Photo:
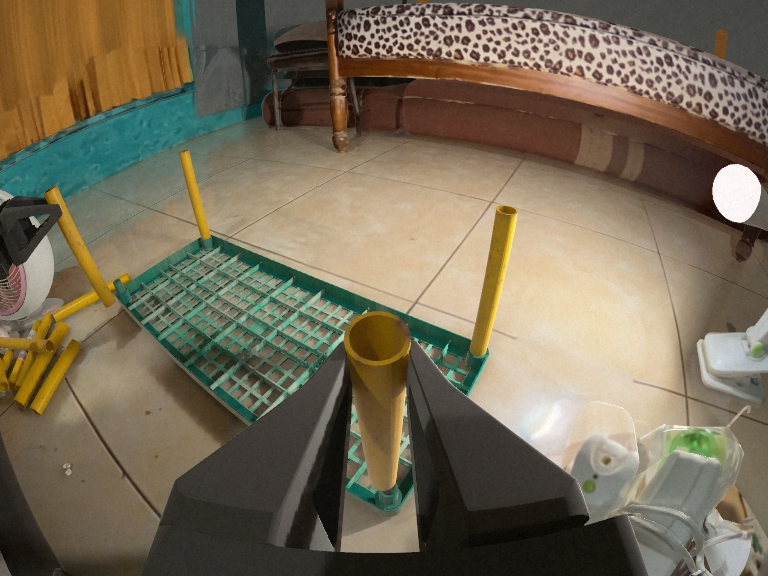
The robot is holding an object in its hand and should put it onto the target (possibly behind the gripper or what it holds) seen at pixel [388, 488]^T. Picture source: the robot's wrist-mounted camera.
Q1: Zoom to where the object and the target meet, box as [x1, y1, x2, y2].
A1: [340, 430, 440, 530]
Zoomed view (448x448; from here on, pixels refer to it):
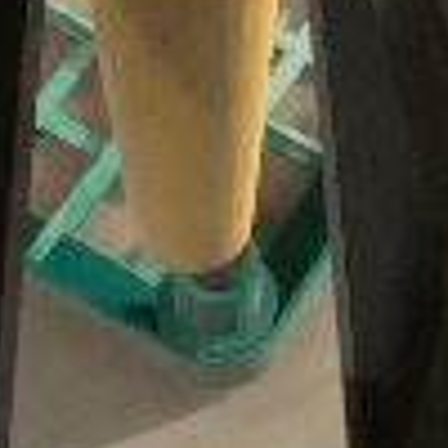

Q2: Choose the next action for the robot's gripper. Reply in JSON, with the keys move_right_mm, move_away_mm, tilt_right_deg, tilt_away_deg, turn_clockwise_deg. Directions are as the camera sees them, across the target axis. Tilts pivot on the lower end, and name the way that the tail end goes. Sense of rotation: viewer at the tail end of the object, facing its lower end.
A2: {"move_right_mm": 4.1, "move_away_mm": 2.4, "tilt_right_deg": 0, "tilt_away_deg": 8, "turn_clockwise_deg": 0}
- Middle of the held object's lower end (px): (191, 216)
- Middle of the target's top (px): (216, 262)
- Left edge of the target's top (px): (172, 263)
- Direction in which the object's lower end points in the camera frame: [0.01, 0.69, 0.72]

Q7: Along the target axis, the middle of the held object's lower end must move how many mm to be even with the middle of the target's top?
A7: Unclear from this far: probably 14 to 45 mm. A closer look would help.
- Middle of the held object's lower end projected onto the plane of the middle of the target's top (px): (194, 275)
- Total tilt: 8 degrees
